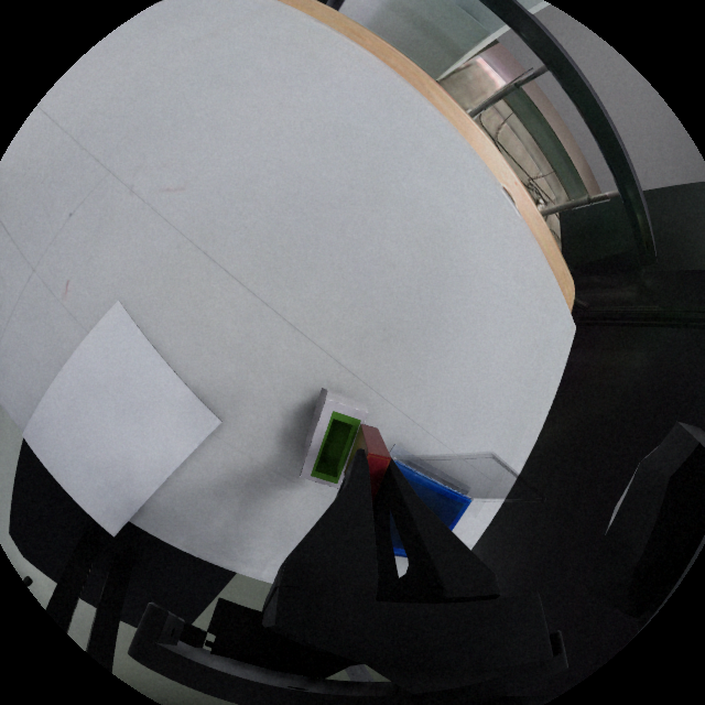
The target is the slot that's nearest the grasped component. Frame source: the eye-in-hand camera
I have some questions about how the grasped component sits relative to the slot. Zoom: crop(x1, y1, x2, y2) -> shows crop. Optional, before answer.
crop(290, 360, 450, 520)
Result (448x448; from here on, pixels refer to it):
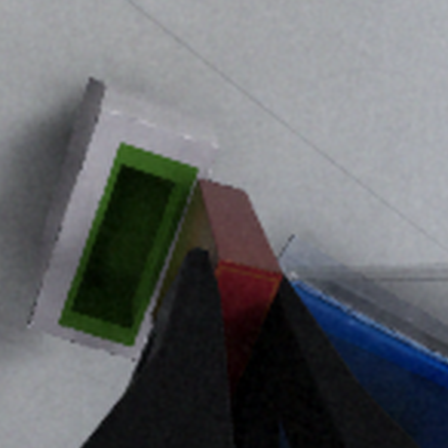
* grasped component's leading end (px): (197, 252)
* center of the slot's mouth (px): (126, 250)
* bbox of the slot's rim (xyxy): [70, 163, 185, 329]
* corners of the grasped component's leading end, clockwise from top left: (197, 175), (245, 188), (197, 323), (151, 312)
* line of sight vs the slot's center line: 21°
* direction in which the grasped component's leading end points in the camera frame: [-0.05, -0.04, 1.00]
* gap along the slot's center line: 0.47 cm
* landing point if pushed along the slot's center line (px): (195, 244)
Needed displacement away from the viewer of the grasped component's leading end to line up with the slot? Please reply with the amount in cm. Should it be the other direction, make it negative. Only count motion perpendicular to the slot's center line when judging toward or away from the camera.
0.04
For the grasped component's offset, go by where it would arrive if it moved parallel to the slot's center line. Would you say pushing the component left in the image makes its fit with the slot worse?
No
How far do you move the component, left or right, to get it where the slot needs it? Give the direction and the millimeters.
14.7 mm left
